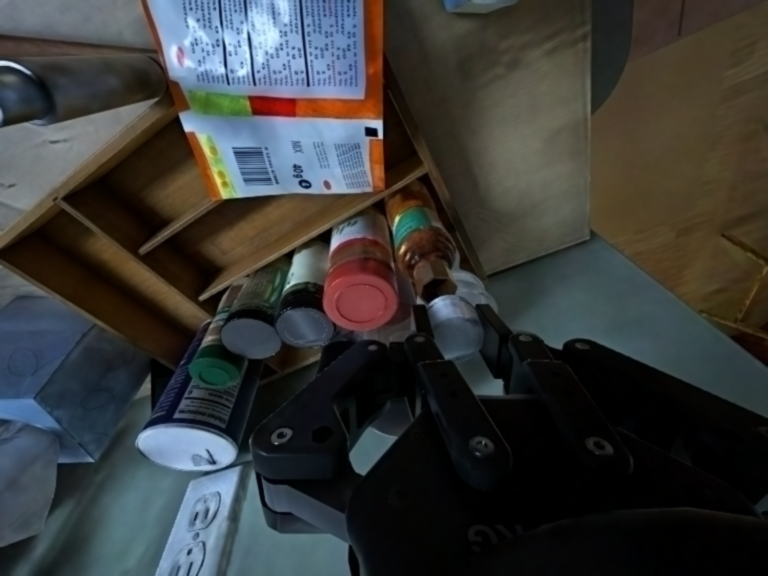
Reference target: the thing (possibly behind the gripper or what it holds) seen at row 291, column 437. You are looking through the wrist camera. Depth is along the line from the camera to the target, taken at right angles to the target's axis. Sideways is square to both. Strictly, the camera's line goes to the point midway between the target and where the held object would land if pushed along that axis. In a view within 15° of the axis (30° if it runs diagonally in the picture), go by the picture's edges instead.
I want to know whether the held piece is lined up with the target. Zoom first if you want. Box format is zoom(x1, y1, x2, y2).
zoom(380, 220, 530, 370)
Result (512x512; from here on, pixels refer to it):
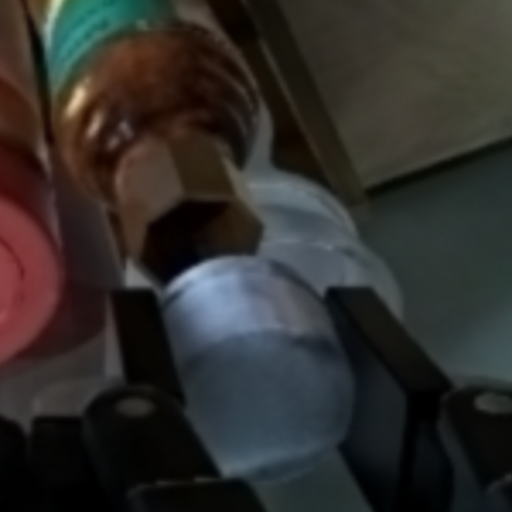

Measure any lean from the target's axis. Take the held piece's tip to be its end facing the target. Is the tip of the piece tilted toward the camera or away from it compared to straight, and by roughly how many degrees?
Away from the camera, 12°

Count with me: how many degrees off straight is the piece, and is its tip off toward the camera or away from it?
12 degrees, away from the camera.

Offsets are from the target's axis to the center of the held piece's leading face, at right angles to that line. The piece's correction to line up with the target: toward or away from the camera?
Away

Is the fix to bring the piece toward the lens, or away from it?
Away from the lens, 1.8 mm.
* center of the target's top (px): (197, 245)
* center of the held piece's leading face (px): (235, 337)
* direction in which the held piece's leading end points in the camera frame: [0.01, -0.43, 0.90]
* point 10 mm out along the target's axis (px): (209, 280)
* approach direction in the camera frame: [-0.07, -0.60, 0.79]
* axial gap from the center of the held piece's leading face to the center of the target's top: 26.5 mm
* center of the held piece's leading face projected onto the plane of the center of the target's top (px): (200, 236)
